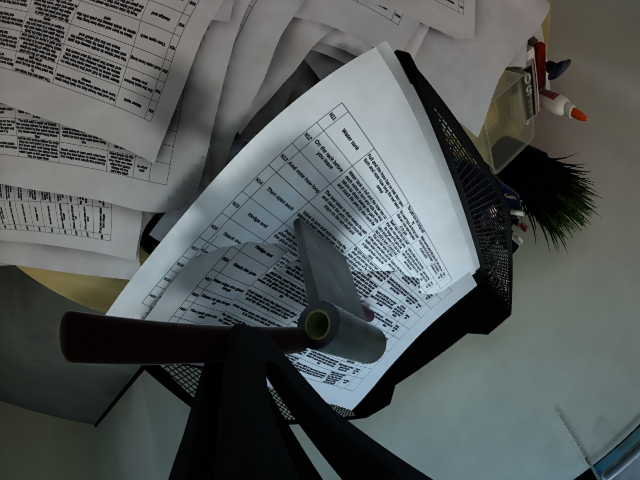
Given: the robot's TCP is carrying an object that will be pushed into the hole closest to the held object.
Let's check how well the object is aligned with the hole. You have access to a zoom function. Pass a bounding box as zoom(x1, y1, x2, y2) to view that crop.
zoom(240, 300, 340, 400)
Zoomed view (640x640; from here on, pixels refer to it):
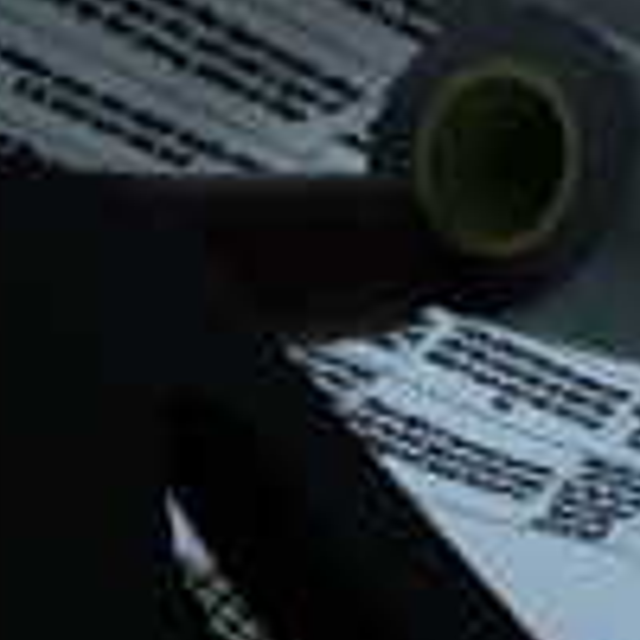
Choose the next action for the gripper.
Swing the object's tail end 11° toward the top of the picture and 10° further from the camera, pivoting on its leading end. Move the object 9 mm toward the top of the picture and 5 mm nearer to the camera. Then slide it straight in.
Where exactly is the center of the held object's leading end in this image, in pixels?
(381, 253)
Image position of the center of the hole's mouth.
(494, 156)
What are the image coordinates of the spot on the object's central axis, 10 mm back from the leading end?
(301, 258)
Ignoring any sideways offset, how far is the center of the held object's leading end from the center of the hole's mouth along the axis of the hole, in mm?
1 mm
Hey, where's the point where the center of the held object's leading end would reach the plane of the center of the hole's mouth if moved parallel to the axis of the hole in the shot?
(391, 256)
